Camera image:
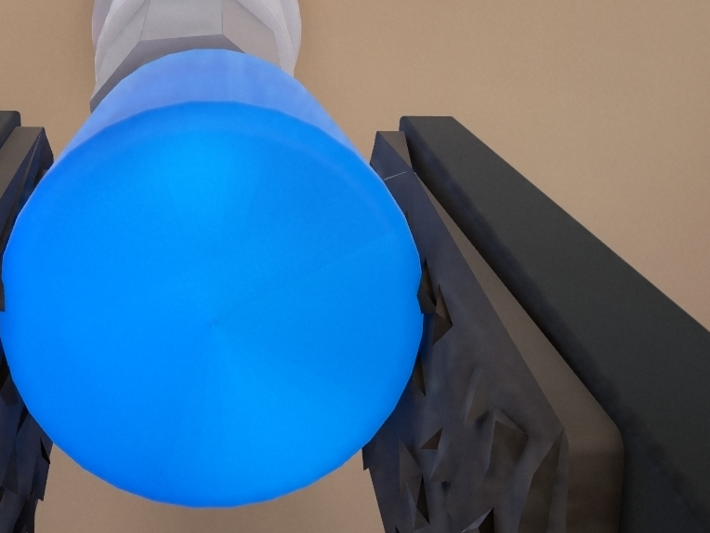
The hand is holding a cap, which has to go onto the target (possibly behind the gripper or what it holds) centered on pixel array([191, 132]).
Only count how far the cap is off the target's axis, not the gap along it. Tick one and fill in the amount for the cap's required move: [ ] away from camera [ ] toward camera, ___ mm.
Toward camera, 3.4 mm

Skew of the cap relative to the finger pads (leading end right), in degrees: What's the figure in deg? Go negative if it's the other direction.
0

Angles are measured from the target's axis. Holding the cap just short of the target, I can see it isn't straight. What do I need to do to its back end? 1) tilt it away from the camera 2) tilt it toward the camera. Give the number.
1

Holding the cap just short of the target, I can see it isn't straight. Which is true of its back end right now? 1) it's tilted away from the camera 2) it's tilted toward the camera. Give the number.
2
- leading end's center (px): (210, 185)
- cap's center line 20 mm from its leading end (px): (211, 242)
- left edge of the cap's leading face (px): (74, 180)
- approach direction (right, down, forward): [-0.02, -0.46, 0.89]
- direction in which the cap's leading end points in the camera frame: [-0.03, -0.29, 0.96]
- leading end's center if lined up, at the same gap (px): (190, 149)
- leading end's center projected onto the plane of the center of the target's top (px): (210, 168)
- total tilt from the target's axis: 11°
